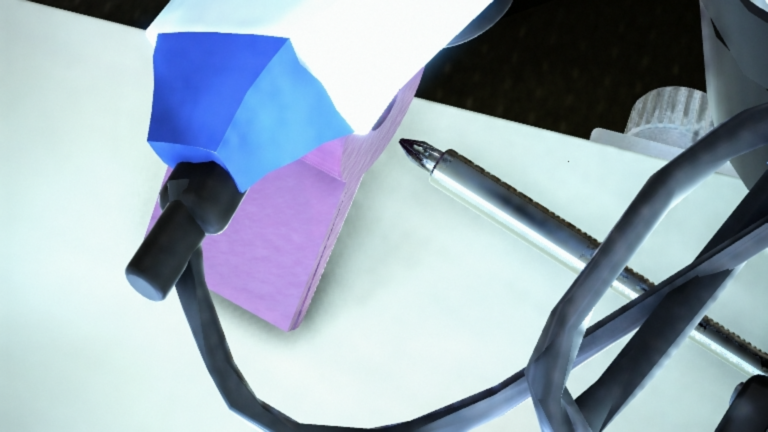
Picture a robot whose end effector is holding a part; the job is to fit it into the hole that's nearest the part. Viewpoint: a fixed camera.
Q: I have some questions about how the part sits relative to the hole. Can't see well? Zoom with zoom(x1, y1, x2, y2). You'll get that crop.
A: zoom(310, 10, 520, 220)
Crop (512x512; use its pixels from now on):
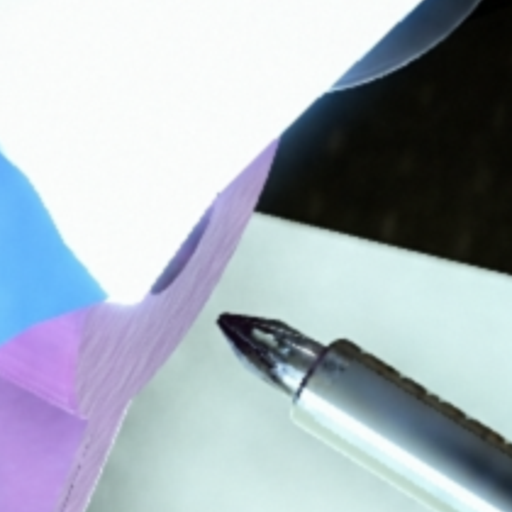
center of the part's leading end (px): [219, 317]
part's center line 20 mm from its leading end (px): [394, 427]
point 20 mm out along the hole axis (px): [367, 324]
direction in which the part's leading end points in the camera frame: [-0.82, -0.53, 0.22]
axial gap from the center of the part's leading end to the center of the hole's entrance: 6.0 mm
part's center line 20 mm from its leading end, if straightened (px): [401, 411]
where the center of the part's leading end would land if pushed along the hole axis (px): [165, 289]
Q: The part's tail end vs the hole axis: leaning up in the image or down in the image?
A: down
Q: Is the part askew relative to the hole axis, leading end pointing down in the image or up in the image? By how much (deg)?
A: 5 deg up
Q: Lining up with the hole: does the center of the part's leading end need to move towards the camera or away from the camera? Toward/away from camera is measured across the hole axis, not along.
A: towards
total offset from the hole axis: 6.8 mm
